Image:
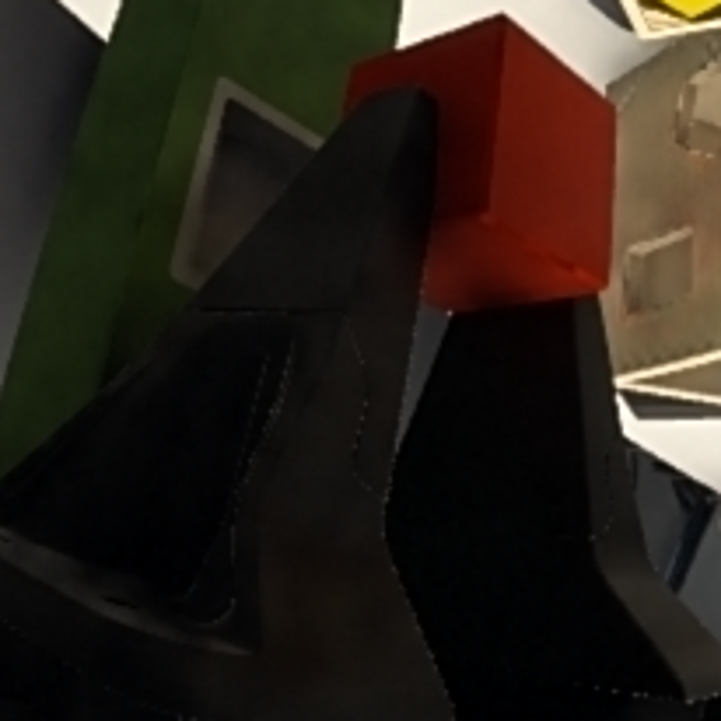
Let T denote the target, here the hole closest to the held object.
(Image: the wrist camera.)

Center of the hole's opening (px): [273, 213]
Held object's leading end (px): [399, 192]
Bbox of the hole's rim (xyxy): [185, 94, 346, 325]
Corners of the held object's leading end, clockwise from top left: [348, 62], [470, 146], [448, 316], [310, 248]
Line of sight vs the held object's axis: 50°
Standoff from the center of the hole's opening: 0.0273 m
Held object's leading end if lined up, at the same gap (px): [406, 190]
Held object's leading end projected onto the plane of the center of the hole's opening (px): [265, 215]
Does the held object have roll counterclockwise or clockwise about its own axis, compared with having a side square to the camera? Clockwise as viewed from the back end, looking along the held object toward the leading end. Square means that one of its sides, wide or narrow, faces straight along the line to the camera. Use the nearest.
Clockwise
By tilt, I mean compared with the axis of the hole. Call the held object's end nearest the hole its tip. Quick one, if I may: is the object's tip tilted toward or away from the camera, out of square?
Away
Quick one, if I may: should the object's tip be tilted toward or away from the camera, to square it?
Toward
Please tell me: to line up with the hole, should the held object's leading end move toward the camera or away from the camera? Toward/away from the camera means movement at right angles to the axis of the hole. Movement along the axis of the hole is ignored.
Away
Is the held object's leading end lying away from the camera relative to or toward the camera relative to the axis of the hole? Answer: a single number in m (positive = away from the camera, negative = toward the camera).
-0.0017
